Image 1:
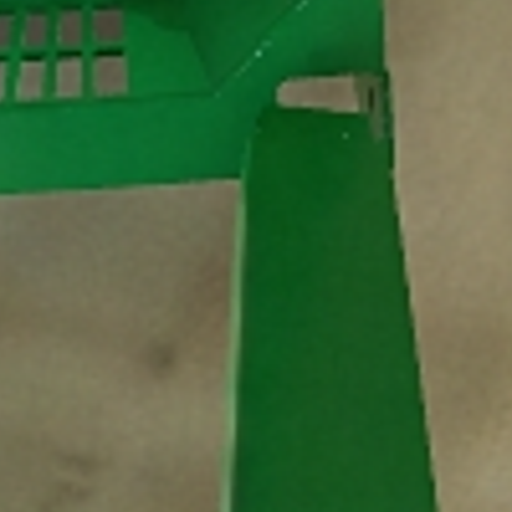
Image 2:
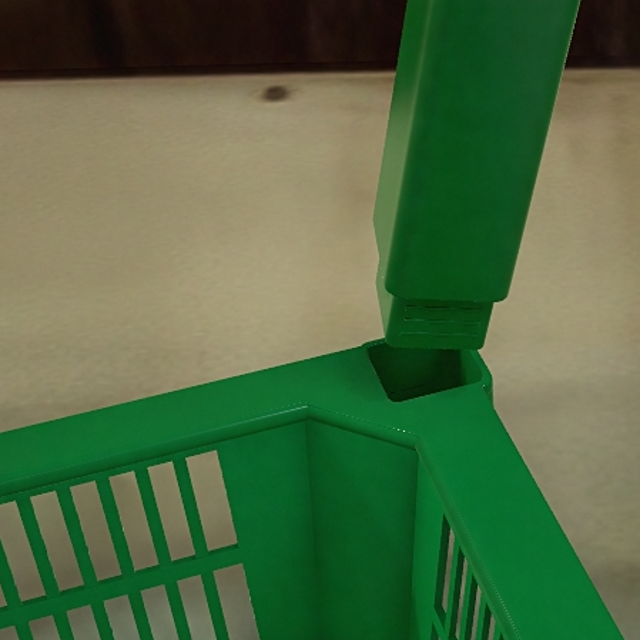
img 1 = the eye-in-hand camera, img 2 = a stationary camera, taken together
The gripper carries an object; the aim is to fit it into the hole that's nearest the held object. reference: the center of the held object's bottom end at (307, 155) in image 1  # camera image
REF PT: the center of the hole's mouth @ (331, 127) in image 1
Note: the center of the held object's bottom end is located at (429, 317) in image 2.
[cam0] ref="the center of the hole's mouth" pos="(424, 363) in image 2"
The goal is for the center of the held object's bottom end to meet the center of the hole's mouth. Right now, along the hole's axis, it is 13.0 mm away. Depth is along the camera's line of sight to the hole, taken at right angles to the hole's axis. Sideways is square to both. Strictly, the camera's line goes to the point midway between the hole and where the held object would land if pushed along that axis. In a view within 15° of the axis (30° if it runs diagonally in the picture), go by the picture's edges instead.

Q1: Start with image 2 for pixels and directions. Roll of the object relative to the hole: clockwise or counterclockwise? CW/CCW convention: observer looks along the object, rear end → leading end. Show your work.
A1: Across its leading end, its midline runs from (380, 315) to (477, 318)
Matched to the hole, that would run from (382, 320) to (475, 313)
So it's rolled about 10° clockwise
=> clockwise

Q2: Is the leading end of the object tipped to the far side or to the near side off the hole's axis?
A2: far side

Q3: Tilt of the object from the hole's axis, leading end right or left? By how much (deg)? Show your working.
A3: Leading end at (429, 317)
50 mm back along its center line: (486, 33)
If it were straight, that would be at (403, 18)
The difference has a component of 80.7 px right
At about 7.39 px/mm, that's 80.7 / 7.39 = 10.9 mm
Its rear end leans asin(10.9 / 50) = 13° that way, so its leading end points left
=> left, 13°

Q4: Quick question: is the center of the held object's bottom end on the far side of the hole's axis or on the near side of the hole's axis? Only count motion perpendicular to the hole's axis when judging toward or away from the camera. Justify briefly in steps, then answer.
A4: Image 2: leading end at (429, 317), hole at (424, 363)
Image 1: leading end at (307, 155), hole at (331, 127)
Let g be the gap along the axis, d the offset away from image 2's camera, and s the offset to the right in image 2
s ≈ 1.5 mm
In image 2 it looks 7.1 mm out along the axis: 0.79 g + 0.61 d = 7.1
In image 1 it looks -5.0 mm across the axis (right is positive): 0.77 d - 0.64 s = -5.0
Solving: g = 13.0 mm, d = -5.2 mm
=> near side
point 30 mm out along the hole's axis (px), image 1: (363, 185)
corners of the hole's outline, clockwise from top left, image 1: (276, 81), (381, 72), (386, 172), (282, 182)
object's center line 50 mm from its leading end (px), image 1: (314, 353)
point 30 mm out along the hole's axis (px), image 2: (409, 208)
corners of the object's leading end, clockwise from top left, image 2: (375, 283), (470, 288), (485, 351), (385, 347)
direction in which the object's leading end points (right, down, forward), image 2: [-0.20, 0.72, 0.66]
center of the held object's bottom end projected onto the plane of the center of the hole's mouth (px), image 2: (434, 381)
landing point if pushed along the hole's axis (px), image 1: (296, 132)
